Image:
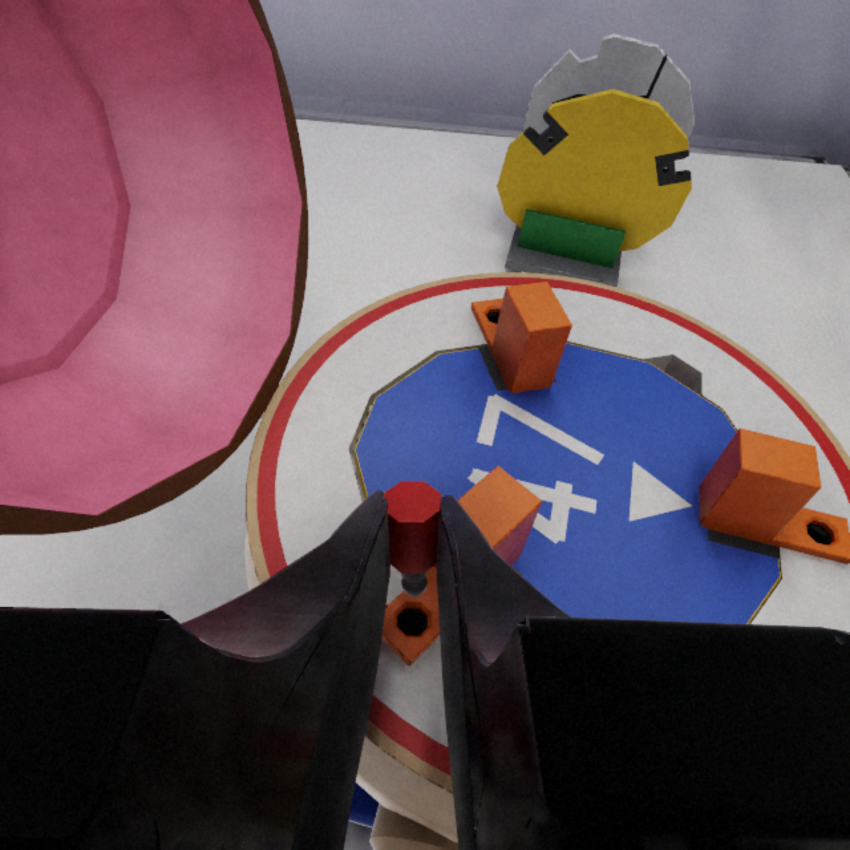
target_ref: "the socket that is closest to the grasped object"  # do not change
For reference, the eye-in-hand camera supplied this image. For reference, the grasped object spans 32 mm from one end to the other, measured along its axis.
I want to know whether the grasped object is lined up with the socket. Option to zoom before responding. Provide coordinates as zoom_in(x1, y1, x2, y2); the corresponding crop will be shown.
zoom_in(330, 510, 500, 680)
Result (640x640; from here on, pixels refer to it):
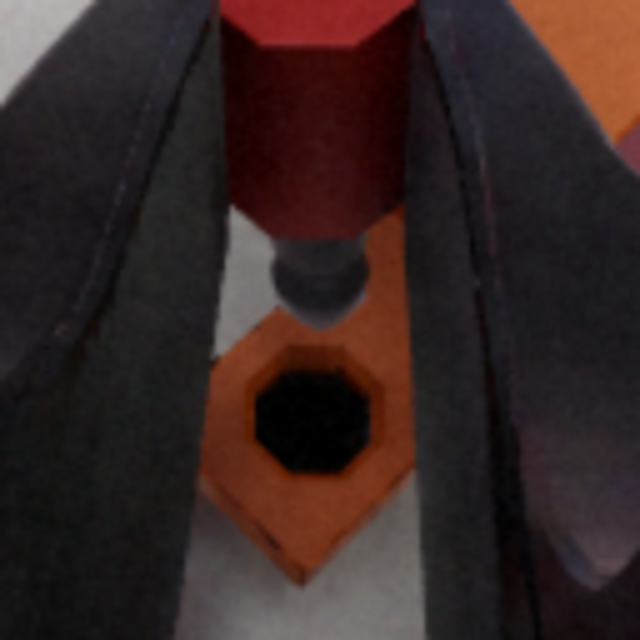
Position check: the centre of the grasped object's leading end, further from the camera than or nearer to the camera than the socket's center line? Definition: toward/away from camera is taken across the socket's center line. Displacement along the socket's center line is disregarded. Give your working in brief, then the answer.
Lower end at (321, 317), socket at (314, 412)
Gap along the axis ≈ 9.3 mm
Pushed straight in, it lands at (310, 379)
Its miss has a component of 31.5 px further from the camera
Scale that way ≈ 14.55 px/mm
Offset = 31.5 / 14.55 = 2.2 mm
=> further
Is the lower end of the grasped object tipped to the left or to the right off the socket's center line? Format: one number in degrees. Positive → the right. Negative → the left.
7
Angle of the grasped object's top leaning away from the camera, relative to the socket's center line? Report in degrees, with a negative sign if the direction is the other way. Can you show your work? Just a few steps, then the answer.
Lower end at (321, 317)
20 mm back along its center line: (315, 104)
If it were straight, that would be at (348, 163)
The difference has a component of 56.3 px further from the camera
At about 15.45 px/mm, that's 56.3 / 15.45 = 3.6 mm
Its top leans asin(3.6 / 20) = 10° that way, so its lower end points nearer to the camera
=> 10
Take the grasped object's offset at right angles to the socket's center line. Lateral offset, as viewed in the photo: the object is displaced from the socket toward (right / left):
Left
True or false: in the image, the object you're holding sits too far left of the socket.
True
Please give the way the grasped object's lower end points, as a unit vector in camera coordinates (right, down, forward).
[0.01, 0.77, 0.64]
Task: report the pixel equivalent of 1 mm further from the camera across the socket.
14.7
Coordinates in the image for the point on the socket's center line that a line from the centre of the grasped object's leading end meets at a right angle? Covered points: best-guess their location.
(325, 351)
